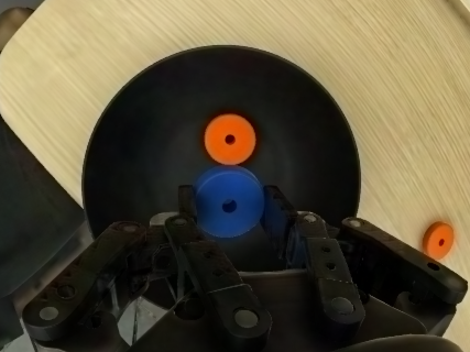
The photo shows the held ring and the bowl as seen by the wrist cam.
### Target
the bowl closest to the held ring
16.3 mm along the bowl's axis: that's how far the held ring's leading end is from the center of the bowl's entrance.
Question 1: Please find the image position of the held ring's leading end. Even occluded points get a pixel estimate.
[226, 197]
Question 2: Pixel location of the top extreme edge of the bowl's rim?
[226, 46]
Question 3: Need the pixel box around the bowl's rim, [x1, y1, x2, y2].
[84, 47, 357, 318]
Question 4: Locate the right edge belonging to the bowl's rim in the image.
[358, 194]
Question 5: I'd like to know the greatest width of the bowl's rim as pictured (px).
275 px
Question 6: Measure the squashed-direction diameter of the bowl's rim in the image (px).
267 px
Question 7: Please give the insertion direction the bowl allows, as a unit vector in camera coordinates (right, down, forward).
[0.05, -0.17, 0.98]
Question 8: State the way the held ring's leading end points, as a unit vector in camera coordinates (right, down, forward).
[-0.04, -0.37, 0.93]
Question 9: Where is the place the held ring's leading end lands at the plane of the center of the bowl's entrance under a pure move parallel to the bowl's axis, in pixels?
[224, 191]
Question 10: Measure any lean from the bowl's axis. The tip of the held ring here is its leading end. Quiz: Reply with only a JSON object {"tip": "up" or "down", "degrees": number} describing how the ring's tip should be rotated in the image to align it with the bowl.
{"tip": "down", "degrees": 12.2}
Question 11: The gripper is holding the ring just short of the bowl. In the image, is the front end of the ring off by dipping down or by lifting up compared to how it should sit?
up
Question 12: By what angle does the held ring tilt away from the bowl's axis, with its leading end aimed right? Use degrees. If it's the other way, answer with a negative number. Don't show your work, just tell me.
-5.0
